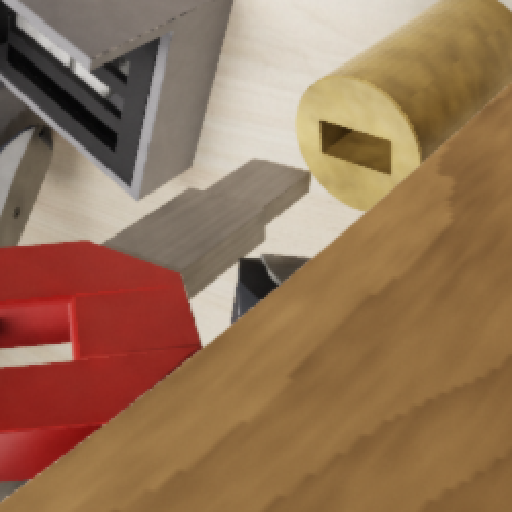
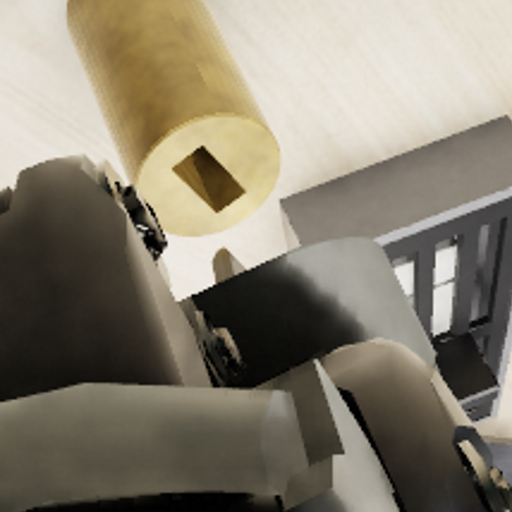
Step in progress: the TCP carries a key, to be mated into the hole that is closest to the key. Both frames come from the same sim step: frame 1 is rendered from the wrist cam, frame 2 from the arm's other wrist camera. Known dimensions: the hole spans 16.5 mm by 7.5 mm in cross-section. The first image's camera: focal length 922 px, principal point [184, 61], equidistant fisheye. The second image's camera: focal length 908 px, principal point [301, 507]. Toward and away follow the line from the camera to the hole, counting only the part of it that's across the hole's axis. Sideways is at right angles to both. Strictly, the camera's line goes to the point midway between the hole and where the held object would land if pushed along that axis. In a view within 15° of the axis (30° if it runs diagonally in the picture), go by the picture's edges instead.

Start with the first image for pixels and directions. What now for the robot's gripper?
Swing the key's tail end 10 deg to the far side, pivoting on its leading end. Move the key 4.2 mm toward the bottom of the picture. Then push it straight in.
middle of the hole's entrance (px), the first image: [355, 147]
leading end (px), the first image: [288, 169]
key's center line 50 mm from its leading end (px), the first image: [105, 298]
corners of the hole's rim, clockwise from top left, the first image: [319, 119], [391, 141], [391, 175], [321, 152]
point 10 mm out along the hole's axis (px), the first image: [324, 170]
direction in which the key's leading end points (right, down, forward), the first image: [0.59, -0.28, 0.76]
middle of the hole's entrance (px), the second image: [210, 180]
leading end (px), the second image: [234, 262]
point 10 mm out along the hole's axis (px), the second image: [227, 218]
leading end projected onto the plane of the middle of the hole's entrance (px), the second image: [205, 197]
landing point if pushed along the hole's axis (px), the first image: [342, 129]
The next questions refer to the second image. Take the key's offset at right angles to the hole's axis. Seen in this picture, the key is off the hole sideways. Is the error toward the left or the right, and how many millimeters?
Toward the left, 2.1 mm
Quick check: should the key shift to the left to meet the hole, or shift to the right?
It should shift to the right.
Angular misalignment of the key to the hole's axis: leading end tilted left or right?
right
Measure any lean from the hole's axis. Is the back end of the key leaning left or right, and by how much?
Left, 9°
